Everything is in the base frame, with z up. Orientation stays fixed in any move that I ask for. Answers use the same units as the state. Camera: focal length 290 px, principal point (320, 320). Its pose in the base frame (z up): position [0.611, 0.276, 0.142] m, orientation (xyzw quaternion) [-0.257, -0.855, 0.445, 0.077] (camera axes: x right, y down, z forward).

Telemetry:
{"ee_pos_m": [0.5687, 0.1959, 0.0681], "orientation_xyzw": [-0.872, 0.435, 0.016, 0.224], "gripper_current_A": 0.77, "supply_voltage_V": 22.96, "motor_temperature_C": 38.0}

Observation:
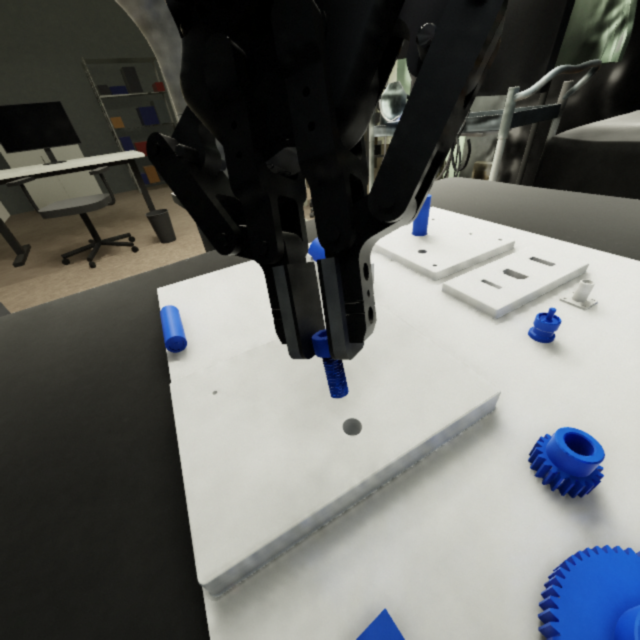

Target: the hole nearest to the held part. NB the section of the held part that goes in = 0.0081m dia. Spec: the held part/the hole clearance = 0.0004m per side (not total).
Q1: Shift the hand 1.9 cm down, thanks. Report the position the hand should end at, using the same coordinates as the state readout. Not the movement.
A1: [0.5687, 0.1959, 0.0491]
